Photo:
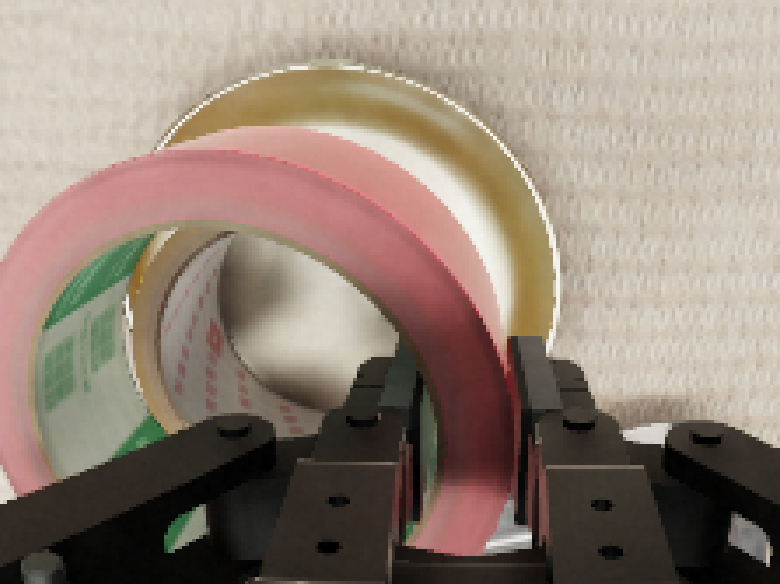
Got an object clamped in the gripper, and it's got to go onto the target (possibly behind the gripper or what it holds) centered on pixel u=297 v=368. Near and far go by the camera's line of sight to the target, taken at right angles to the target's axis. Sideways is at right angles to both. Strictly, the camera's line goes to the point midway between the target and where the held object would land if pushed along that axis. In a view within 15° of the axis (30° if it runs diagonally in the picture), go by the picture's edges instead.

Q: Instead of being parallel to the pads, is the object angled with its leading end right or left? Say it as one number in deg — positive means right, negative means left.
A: 0
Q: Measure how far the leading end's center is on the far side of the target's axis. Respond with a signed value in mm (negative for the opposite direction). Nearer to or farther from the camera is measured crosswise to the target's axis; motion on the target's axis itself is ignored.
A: -11.3
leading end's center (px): (277, 349)
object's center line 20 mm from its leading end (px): (255, 384)
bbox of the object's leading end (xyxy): [76, 126, 502, 533]
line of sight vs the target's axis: 27 deg
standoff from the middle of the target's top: 19.3 mm
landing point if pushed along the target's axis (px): (295, 321)
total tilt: 1 deg
